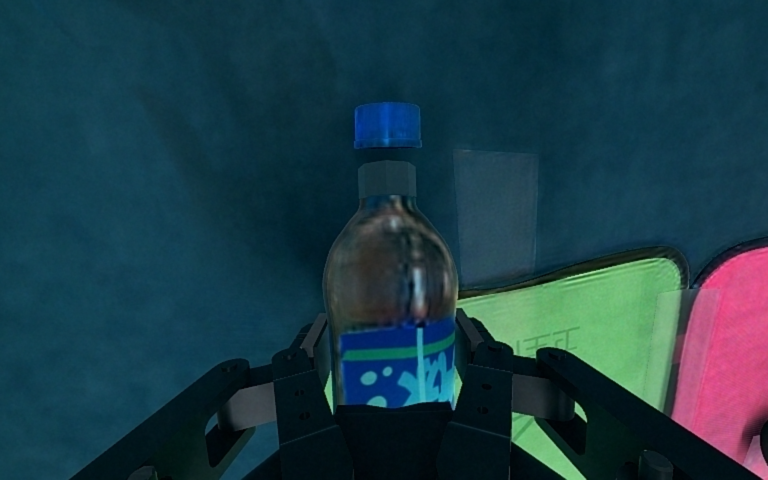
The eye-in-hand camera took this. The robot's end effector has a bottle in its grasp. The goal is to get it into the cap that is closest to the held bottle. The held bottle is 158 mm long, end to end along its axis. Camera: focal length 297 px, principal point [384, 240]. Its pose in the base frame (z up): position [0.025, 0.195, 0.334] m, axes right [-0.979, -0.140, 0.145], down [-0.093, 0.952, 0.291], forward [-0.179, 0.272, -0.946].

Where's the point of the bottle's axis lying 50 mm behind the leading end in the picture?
[390, 278]

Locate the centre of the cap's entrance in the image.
[387, 147]

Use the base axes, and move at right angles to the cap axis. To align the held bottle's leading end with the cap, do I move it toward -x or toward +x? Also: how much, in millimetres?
-x, 2 mm

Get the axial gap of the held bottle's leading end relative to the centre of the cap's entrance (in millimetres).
9 mm

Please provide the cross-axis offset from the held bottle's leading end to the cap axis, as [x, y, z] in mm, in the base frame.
[-1.8, -0.1, -6.7]

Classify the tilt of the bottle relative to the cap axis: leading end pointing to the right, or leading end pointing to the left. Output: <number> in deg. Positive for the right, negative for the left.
-1

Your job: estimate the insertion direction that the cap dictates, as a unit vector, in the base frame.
[0.16, -0.99, -0.03]

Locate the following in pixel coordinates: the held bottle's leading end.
[386, 167]

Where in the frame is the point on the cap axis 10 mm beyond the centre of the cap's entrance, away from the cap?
[388, 169]

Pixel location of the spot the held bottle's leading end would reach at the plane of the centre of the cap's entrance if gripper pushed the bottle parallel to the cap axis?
[386, 147]

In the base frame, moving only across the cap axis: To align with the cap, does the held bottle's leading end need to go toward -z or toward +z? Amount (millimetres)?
Hard to tell from this view: somewhere between 14 mm -z and 1 mm -z. I'd look again from closer, or from another side.

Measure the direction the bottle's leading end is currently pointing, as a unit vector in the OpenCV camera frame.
[-0.03, -1.00, 0.00]

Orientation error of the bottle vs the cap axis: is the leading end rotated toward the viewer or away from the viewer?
Away

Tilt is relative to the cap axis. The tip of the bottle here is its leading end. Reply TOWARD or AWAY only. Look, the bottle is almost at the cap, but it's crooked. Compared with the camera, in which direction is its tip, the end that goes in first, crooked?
AWAY

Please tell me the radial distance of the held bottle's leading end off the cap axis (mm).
7 mm
